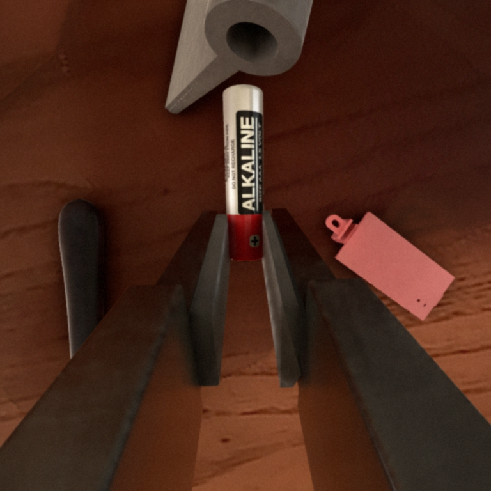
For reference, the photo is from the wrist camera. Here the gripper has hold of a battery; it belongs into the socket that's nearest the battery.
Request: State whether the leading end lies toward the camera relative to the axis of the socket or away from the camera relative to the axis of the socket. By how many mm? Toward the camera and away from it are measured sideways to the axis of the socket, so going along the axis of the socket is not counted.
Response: away, 2.6 mm
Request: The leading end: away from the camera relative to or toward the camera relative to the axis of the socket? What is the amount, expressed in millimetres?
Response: away, 2.6 mm
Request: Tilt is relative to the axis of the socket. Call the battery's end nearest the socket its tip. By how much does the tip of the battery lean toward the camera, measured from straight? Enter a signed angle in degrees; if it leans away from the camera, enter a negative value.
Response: 5°
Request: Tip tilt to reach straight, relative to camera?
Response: 5° away from the camera.
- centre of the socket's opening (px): (252, 44)
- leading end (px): (242, 92)
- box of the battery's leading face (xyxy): [222, 83, 262, 100]
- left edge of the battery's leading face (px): (222, 91)
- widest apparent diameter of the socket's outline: 55 px
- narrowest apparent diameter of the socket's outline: 38 px
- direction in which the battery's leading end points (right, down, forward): [-0.02, -0.99, -0.16]
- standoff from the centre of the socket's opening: 10.2 mm
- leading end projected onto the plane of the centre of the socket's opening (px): (251, 51)
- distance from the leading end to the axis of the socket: 2.6 mm
